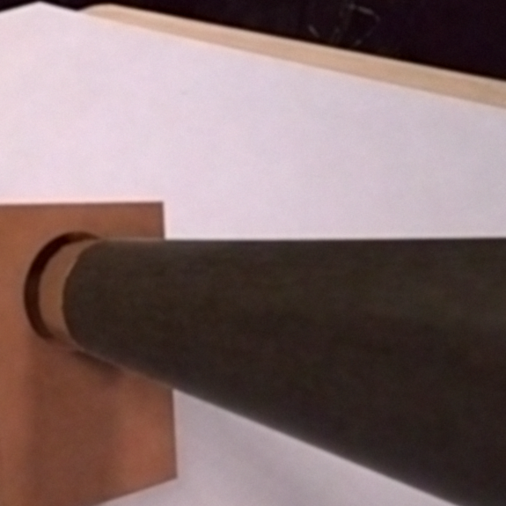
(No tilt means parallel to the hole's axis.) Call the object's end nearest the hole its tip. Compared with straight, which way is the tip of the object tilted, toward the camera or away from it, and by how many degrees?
Toward the camera, 2°
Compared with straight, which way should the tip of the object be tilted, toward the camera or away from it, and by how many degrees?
Away from the camera, 2°
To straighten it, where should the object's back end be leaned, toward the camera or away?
It should be leaned toward the camera.
